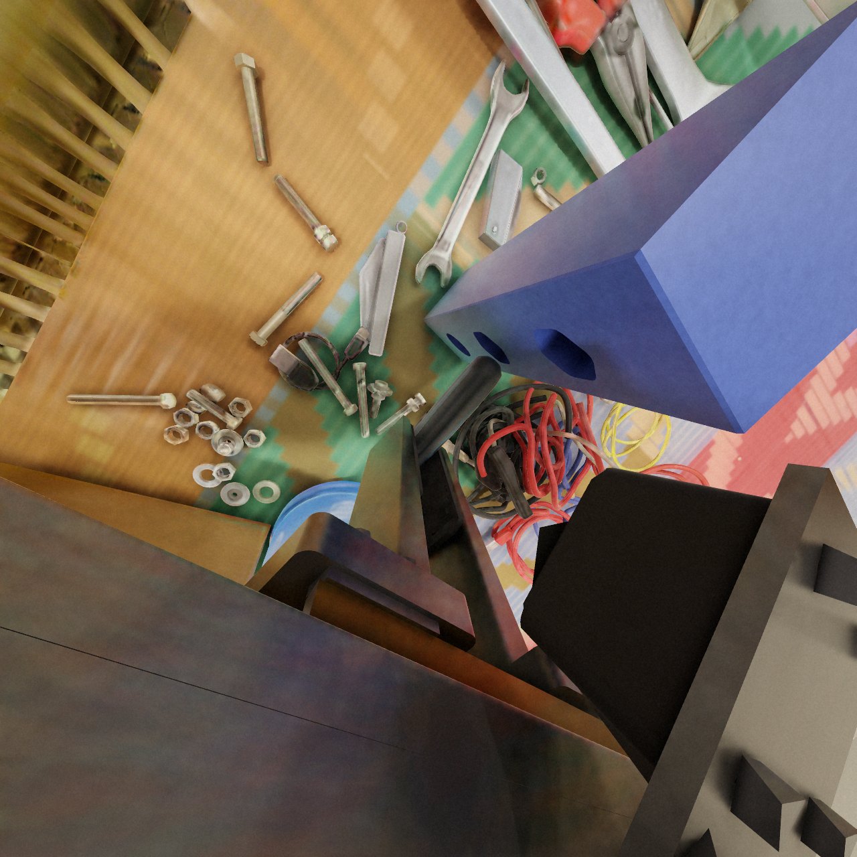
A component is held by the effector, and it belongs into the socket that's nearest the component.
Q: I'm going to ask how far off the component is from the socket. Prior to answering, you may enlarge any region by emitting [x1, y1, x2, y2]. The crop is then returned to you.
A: [390, 310, 560, 480]
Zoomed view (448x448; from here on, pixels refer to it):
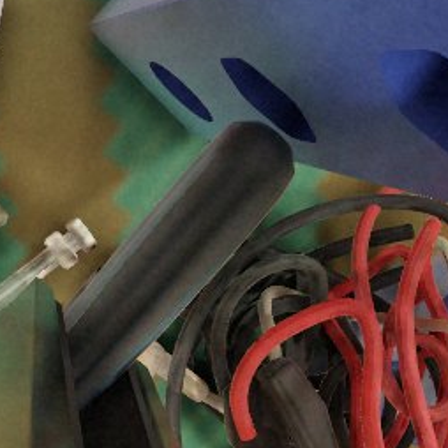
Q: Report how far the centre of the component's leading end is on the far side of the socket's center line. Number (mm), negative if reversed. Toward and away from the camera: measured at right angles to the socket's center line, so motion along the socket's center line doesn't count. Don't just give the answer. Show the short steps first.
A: Leading end at (275, 134), socket at (267, 100)
Gap along the axis ≈ 4.2 mm
Pushed straight in, it lands at (293, 115)
Its miss has a component of 6.4 px to the near side
Scale that way ≈ 1.6 px/mm
Offset = 6.4 / 1.6 = 4.0 mm
=> -4.0
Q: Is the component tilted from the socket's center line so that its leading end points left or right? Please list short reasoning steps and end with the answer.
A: Leading end at (275, 134)
30 mm back along its center line: (152, 277)
If it were straight, that would be at (148, 273)
The difference has a component of 5.4 px right
At about 6.11 px/mm, that's 5.4 / 6.11 = 0.9 mm
Its tail end leans asin(0.9 / 30) = 2° that way, so its leading end points left
=> Left
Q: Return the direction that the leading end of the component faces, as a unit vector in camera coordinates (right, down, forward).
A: [0.65, -0.76, -0.06]
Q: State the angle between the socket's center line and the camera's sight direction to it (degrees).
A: 76°
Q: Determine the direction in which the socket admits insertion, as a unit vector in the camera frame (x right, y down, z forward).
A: [0.67, -0.73, -0.10]
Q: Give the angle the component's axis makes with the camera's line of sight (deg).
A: 75°
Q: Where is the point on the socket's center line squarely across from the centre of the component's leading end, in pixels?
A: (250, 119)
